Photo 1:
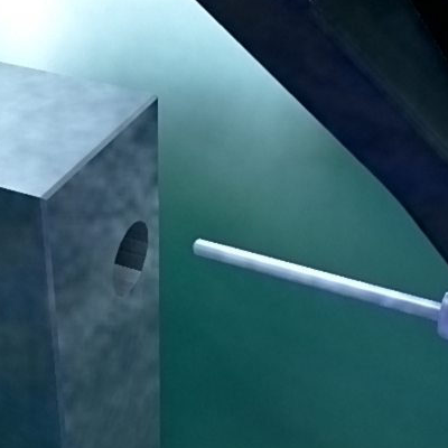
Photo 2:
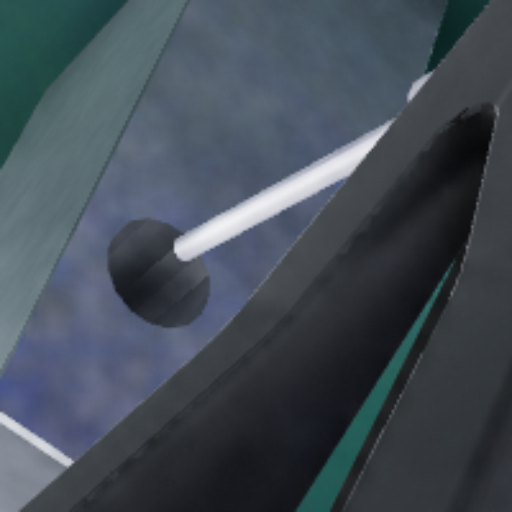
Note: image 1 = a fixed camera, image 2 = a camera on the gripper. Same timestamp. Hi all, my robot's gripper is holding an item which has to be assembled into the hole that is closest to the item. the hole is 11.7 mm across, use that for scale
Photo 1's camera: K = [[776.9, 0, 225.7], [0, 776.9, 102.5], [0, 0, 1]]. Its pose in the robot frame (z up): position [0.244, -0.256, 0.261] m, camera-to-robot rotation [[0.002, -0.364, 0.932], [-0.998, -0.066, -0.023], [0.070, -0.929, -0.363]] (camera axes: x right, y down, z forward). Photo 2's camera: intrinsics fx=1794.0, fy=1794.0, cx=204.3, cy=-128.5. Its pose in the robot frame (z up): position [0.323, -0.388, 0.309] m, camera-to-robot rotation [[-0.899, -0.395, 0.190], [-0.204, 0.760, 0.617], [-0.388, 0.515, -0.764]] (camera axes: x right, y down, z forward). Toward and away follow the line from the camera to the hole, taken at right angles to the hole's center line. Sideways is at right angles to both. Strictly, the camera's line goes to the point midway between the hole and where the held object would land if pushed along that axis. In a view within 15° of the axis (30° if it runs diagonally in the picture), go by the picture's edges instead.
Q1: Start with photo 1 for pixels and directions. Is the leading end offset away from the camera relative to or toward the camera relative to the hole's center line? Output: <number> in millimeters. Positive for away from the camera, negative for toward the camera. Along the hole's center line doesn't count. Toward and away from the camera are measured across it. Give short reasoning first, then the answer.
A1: Photo 1: leading end at (195, 245), hole at (131, 258)
Photo 2: leading end at (181, 250), hole at (159, 272)
Let g be the gap along the axis, d the offset away from photo 1's camera, and s the offset downward in photo 1
s ≈ -4.3 mm
In photo 1 it looks 8.6 mm out along the axis: 0.93 g + 0.37 d + 0.01 s = 8.6
In photo 2 it looks -0.2 mm across the axis (down is positive): -0.94 d + 0.35 s = -0.2
Solving: g = 9.8 mm, d = -1.4 mm
Final answer: -1.4

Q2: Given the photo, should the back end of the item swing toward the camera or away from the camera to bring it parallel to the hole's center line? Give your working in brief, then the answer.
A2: If it were straight, the item would be seen about 72° from end-on
It's seen about 64° from end-on
Its back end leans 72 - 64 = 8° toward the camera, so its leading end points away from the camera
Final answer: Away
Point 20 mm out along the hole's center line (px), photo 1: (254, 293)
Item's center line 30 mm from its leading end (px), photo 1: (393, 300)
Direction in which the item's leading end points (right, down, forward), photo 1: [-0.89, -0.16, 0.44]
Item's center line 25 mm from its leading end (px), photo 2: (345, 159)
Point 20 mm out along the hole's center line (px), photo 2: (265, 180)
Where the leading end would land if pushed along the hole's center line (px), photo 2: (131, 293)
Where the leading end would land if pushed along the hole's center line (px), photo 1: (135, 230)
